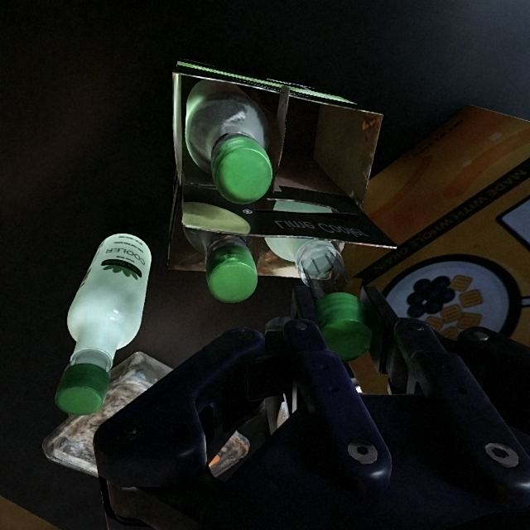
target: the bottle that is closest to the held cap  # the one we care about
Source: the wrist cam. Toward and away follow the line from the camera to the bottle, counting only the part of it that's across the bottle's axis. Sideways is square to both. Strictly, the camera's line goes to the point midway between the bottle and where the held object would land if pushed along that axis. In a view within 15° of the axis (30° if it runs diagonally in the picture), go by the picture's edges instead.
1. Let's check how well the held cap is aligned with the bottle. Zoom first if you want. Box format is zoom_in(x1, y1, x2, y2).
zoom_in(250, 240, 390, 380)
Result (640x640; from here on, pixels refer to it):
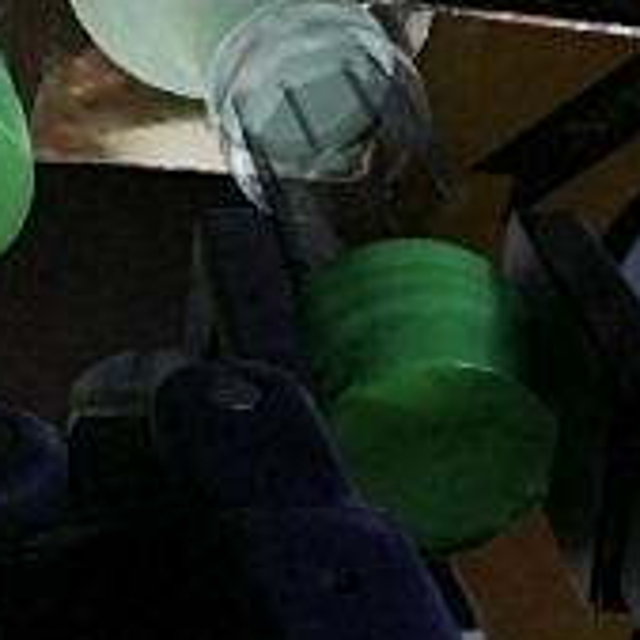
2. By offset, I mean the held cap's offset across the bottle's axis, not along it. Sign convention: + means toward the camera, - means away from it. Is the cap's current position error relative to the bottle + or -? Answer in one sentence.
The error is +.
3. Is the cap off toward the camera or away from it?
toward
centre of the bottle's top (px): [365, 201]
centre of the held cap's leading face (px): [393, 338]
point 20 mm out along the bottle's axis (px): [424, 307]
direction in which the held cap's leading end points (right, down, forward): [-0.01, -0.55, 0.83]
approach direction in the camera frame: [-0.16, -0.51, 0.84]
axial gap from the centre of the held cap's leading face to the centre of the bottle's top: 30.6 mm
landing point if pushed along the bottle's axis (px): [306, 168]
